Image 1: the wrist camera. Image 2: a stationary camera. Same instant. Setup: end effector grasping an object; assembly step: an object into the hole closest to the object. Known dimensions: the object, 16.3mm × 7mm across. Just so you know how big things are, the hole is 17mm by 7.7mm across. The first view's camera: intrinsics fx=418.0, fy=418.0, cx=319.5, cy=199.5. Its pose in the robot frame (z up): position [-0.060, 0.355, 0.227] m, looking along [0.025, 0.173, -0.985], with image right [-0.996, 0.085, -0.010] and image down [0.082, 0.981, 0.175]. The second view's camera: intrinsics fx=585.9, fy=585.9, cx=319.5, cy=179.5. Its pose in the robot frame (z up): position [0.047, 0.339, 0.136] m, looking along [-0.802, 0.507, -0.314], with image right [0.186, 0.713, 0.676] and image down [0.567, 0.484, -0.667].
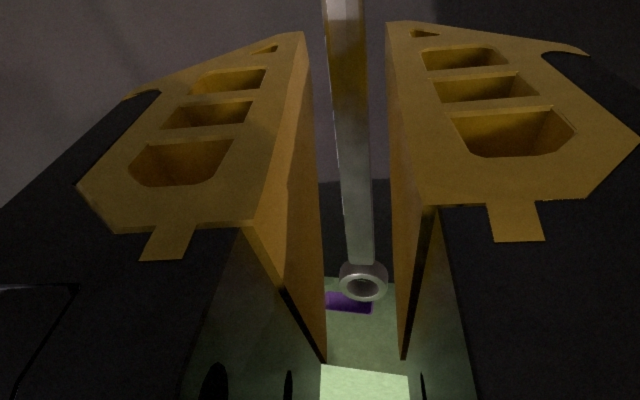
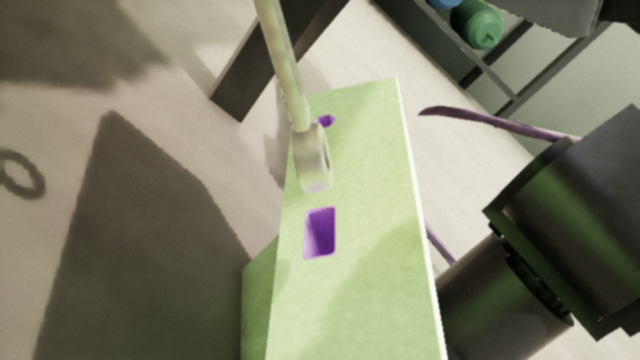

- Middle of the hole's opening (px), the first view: (348, 302)
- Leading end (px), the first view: (364, 293)
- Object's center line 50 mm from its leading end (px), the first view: (356, 186)
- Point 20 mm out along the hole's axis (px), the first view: (346, 268)
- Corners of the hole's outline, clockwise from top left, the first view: (327, 291), (372, 296), (370, 314), (323, 309)
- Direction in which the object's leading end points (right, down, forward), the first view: [0.11, 0.72, 0.68]
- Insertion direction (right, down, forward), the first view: [0.08, 0.74, 0.67]
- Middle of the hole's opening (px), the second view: (319, 231)
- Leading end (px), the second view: (320, 183)
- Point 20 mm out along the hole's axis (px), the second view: (298, 169)
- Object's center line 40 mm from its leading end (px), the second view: (277, 37)
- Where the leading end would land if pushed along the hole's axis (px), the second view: (329, 213)
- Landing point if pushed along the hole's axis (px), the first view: (364, 310)

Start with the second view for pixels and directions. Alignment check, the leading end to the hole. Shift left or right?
Left

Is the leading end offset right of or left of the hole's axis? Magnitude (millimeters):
Right, 4 mm

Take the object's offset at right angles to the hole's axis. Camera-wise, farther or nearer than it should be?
Farther

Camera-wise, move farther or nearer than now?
Nearer

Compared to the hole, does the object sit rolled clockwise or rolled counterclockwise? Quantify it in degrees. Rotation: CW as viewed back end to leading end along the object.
Counterclockwise, 2°

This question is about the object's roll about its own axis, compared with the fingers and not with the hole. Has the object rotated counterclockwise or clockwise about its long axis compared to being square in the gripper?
Clockwise

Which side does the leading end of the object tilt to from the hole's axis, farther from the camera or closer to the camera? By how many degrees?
Farther, 2°

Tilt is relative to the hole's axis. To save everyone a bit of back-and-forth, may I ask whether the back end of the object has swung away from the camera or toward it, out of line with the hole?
Toward

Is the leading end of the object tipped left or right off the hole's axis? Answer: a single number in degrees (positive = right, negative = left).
-1

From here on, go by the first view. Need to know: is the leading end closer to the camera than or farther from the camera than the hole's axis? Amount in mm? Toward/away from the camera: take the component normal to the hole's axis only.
Closer, 3 mm

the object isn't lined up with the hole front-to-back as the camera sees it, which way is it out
forward, toward the camera

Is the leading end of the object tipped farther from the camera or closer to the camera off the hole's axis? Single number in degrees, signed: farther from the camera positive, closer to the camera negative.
1

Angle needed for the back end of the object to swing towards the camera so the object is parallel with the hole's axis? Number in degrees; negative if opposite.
-1
